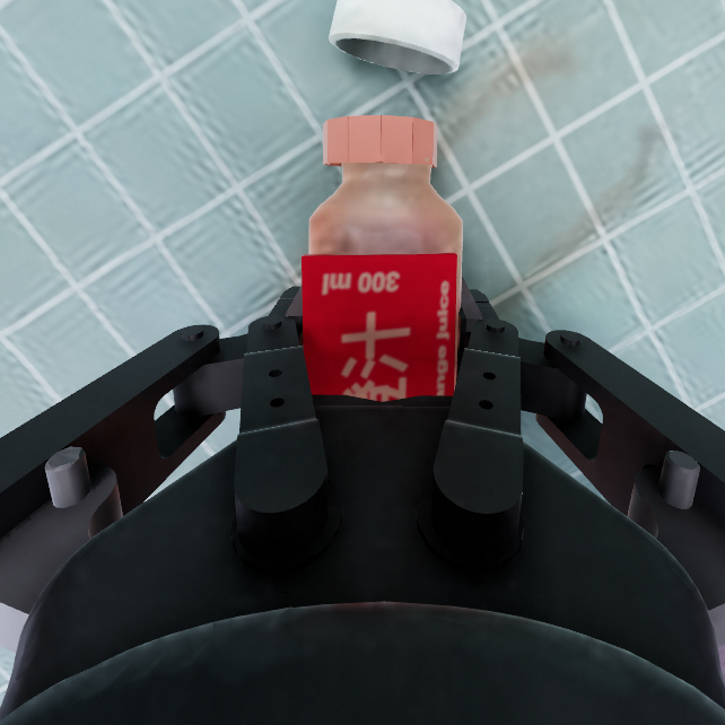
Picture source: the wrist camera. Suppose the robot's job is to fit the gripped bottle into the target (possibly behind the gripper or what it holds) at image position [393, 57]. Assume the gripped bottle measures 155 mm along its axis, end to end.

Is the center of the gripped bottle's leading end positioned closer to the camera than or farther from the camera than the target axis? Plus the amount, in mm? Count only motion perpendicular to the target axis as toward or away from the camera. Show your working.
Leading end at [380, 125], target at [393, 57]
Gap along the axis ≈ 21.8 mm
Pushed straight in, it lands at [394, 54]
Its miss has a component of 3.3 px closer to the camera
Scale that way ≈ 0.65 px/mm
Offset = 3.3 / 0.65 = 5.1 mm
=> closer, 5.1 mm

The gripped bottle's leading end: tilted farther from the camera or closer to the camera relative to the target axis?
farther

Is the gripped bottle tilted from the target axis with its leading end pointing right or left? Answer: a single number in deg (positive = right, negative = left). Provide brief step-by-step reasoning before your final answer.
Leading end at [380, 125]
50 mm back along its center line: [378, 279]
If it were straight, that would be at [352, 272]
The difference has a component of 26.4 px right
At about 2.99 px/mm, that's 26.4 / 2.99 = 8.8 mm
Its rear end leans asin(8.8 / 50) = 10° that way, so its leading end points left
=> -10
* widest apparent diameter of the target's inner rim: 117 px
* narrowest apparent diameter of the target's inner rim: 24 px
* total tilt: 12°
